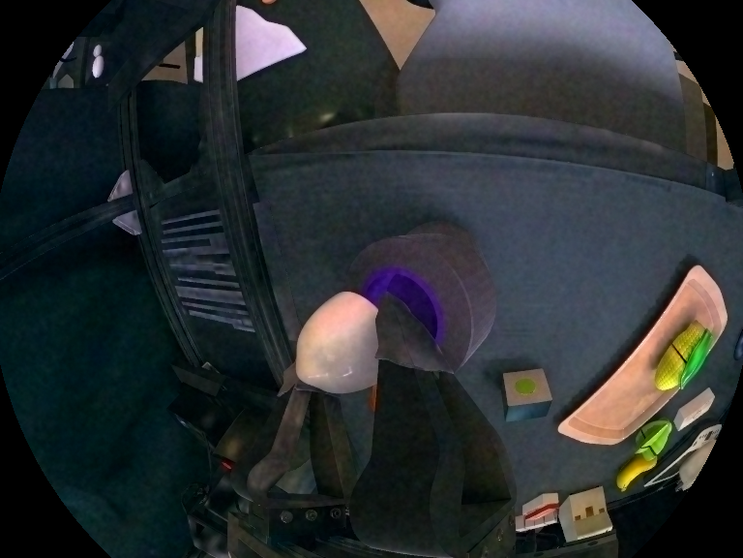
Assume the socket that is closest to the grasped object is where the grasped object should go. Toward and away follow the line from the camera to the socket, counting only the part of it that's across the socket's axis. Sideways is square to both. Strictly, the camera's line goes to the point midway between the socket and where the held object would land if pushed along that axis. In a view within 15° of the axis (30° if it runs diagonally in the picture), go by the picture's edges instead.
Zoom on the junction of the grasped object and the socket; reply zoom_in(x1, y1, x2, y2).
zoom_in(230, 200, 460, 430)
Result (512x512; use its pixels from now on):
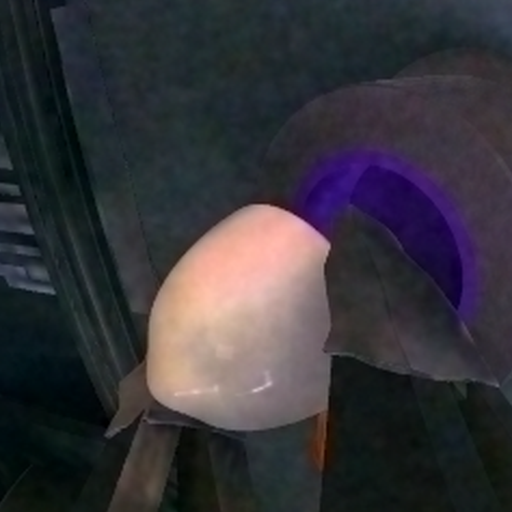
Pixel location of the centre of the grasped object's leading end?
(296, 300)
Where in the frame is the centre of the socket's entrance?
(372, 262)
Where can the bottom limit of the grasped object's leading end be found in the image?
(352, 389)
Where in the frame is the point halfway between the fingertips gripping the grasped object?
(274, 265)
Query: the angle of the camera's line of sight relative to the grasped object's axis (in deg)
58 degrees
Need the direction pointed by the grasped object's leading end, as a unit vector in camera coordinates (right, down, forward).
[0.69, -0.34, 0.64]
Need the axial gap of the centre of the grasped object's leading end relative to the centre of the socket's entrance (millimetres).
18.3 mm
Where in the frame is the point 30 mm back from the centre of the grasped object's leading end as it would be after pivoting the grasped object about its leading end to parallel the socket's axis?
(161, 363)
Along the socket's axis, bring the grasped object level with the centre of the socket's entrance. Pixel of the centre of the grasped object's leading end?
(357, 270)
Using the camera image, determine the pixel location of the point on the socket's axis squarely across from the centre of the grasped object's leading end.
(311, 292)
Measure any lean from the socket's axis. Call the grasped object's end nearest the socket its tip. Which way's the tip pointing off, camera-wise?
Toward the camera.
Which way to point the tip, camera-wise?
Away from the camera.
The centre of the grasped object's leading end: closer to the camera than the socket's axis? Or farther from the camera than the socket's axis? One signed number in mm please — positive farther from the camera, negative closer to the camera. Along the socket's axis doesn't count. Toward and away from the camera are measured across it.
4.6
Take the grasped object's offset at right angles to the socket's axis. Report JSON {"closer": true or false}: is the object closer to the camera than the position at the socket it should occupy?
{"closer": false}
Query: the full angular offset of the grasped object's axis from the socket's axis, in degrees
10 degrees
